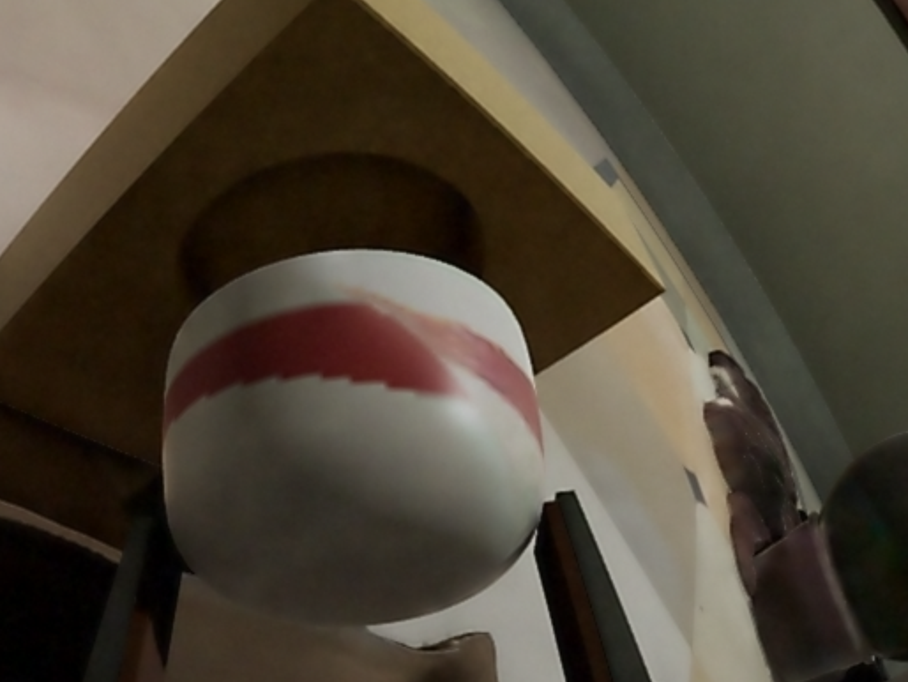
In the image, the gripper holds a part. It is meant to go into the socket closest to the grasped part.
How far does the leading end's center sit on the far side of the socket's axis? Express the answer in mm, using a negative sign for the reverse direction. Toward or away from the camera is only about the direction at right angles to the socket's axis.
-3.2

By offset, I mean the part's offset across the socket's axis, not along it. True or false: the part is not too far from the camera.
True

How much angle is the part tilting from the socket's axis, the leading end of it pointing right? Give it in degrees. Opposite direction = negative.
3

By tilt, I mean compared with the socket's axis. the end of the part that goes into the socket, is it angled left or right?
right

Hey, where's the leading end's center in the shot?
(347, 374)

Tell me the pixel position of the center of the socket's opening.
(332, 278)

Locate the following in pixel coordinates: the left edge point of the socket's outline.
(178, 301)

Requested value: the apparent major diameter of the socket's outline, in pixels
314

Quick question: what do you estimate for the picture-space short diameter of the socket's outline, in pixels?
218

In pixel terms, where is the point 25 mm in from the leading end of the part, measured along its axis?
(354, 475)

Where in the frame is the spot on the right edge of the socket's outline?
(486, 255)

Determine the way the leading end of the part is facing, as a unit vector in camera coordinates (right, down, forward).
[-0.01, -0.72, 0.69]

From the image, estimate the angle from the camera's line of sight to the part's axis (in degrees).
54

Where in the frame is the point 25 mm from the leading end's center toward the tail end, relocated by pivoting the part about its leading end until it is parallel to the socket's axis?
(361, 474)

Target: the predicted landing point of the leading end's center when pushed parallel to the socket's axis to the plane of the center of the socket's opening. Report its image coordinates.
(331, 269)

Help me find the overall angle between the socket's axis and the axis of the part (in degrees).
3
